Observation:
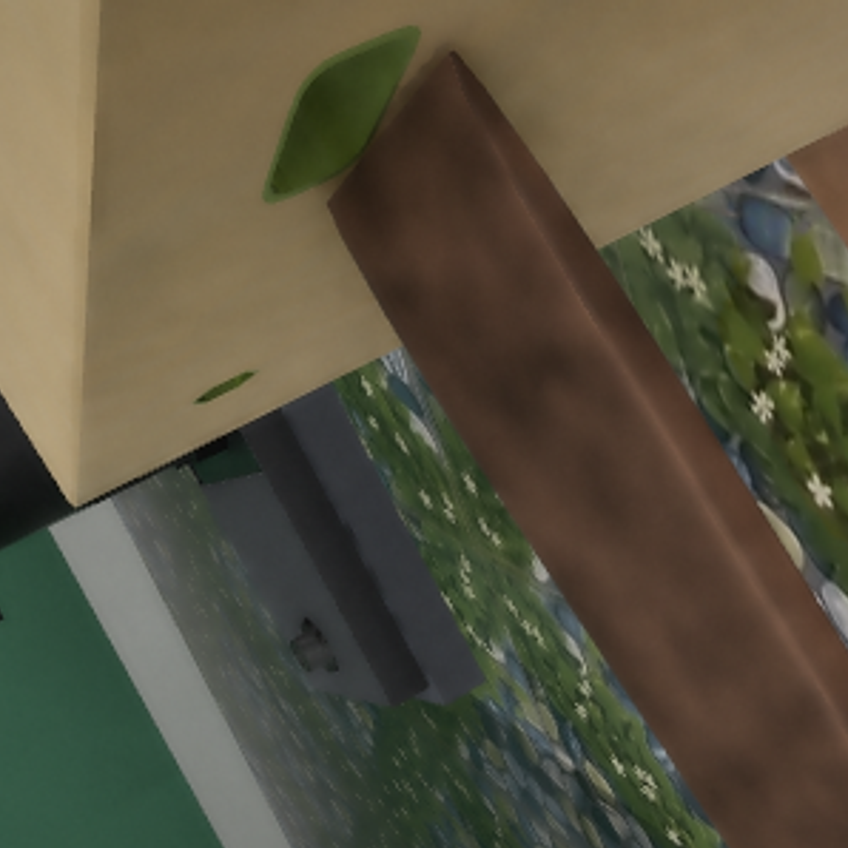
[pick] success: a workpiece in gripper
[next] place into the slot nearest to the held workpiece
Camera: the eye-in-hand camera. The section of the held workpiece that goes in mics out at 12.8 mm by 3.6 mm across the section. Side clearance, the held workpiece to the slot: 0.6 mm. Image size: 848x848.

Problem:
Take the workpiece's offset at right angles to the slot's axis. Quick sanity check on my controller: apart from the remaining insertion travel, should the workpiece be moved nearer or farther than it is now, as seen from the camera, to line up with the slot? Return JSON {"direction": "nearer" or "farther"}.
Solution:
{"direction": "nearer"}
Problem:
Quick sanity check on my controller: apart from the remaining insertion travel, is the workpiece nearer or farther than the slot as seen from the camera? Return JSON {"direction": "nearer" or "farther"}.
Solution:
{"direction": "farther"}
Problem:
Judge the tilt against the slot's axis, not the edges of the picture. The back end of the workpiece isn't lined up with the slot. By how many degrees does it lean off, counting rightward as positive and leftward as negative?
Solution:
+3.2°
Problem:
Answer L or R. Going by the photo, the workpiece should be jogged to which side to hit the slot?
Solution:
L
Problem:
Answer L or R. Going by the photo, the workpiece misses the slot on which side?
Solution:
R
